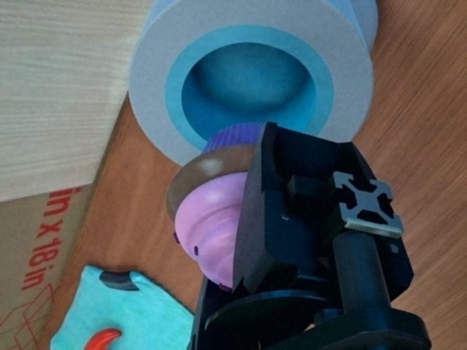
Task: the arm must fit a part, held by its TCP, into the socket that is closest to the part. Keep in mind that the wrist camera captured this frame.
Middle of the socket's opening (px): [248, 104]
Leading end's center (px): [247, 154]
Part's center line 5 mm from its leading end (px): [248, 164]
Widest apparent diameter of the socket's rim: 135 px
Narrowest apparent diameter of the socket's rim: 111 px
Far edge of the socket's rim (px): [247, 153]
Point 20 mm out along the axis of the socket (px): [247, 138]
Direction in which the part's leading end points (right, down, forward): [-0.02, -0.73, 0.68]
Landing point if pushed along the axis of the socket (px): [249, 107]
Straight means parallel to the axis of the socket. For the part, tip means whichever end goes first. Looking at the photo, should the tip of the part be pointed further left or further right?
It should be pointed further right.
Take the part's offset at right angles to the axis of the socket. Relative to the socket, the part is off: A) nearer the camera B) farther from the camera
B
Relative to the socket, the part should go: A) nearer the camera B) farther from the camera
A
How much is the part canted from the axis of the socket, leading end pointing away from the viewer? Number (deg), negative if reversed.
0
